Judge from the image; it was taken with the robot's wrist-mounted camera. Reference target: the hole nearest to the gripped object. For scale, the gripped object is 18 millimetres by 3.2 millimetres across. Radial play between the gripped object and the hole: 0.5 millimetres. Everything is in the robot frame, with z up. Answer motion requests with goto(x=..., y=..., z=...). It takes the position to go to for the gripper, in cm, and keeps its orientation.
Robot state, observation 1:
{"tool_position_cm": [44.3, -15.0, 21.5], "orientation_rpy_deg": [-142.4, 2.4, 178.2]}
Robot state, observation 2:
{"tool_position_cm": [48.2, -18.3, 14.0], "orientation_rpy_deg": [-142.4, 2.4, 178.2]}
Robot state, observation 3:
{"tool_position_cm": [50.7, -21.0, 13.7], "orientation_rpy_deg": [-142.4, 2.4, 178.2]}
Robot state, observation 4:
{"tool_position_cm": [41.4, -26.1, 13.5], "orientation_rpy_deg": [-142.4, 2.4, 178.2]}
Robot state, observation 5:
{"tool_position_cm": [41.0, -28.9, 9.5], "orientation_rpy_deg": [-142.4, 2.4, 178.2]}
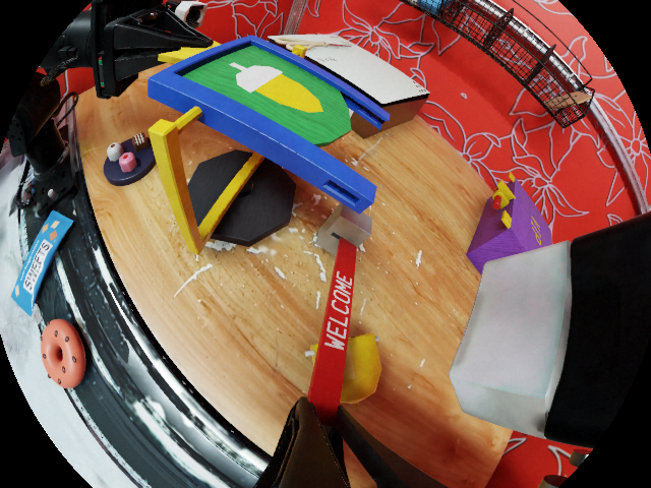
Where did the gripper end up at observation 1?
[44.3, -15.0, 21.5]

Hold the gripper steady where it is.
goto(x=41.0, y=-28.9, z=9.5)
